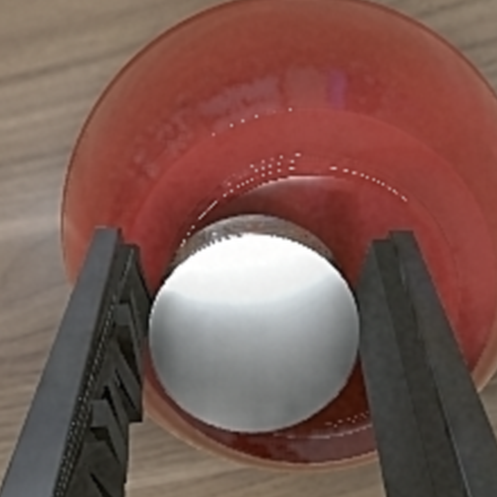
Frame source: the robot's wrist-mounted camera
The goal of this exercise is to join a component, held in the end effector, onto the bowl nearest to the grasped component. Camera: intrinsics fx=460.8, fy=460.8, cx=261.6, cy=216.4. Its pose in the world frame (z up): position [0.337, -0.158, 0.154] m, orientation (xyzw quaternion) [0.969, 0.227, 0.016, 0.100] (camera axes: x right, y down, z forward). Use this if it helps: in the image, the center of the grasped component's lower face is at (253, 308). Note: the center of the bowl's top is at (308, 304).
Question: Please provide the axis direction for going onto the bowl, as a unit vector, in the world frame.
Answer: [0.00, 0.00, -1.00]

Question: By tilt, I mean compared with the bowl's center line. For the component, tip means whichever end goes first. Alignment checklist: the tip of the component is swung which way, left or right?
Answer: left

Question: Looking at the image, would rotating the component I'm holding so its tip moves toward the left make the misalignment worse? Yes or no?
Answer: Yes

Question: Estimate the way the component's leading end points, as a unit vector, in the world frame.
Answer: [-0.06, -0.03, -1.00]

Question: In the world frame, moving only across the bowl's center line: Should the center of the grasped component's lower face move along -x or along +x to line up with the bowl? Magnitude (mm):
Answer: 12.5 mm +x

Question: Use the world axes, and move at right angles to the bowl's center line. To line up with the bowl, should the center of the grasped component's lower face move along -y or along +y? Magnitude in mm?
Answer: 2.1 mm +y

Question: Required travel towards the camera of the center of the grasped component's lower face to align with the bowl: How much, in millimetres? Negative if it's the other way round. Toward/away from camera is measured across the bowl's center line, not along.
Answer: -4.6

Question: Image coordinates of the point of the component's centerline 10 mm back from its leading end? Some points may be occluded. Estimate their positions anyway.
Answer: (254, 331)

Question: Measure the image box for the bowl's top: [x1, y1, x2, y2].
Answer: [176, 171, 442, 421]

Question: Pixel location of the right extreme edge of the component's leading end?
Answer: (348, 299)

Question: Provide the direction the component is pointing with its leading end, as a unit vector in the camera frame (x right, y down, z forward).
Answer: [-0.05, -0.20, 0.98]

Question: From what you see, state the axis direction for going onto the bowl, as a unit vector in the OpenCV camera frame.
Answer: [0.01, -0.20, 0.98]

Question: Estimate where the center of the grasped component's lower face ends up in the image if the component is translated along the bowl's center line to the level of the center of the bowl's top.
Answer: (255, 288)
